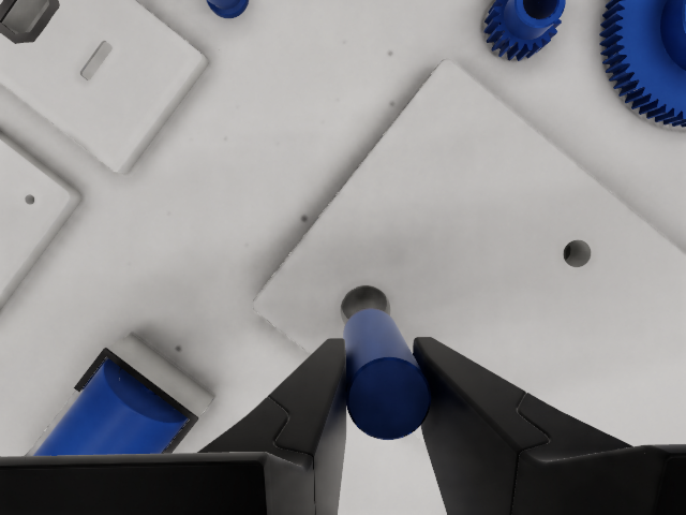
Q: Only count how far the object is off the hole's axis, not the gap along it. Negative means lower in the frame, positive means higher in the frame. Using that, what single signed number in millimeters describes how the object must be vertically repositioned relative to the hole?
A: +3.0 mm

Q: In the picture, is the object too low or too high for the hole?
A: It's too low in the picture.

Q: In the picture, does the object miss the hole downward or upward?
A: It misses downward in the picture.

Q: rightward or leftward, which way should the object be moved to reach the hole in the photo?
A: leftward

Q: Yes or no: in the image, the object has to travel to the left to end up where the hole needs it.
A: Yes
